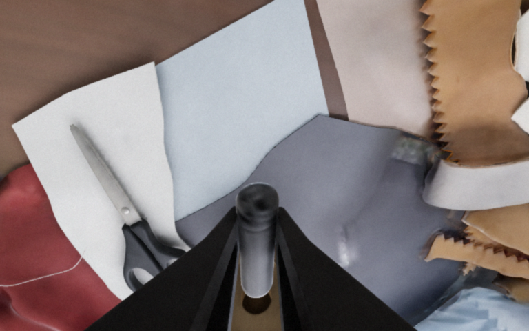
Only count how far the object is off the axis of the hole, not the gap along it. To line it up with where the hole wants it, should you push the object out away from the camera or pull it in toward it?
Push out
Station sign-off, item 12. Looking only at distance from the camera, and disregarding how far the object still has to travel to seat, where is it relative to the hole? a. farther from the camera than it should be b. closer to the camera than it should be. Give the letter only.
b
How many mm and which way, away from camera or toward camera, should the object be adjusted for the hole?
3.8 mm away from the camera.
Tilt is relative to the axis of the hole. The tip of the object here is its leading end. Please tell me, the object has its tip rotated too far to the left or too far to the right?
Too far to the left.
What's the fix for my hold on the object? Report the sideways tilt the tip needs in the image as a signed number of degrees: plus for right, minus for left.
3°
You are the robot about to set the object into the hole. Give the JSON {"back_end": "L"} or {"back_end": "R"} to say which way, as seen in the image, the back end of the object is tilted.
{"back_end": "R"}
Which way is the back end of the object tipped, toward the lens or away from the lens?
Away from the lens
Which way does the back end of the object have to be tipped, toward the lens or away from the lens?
Toward the lens
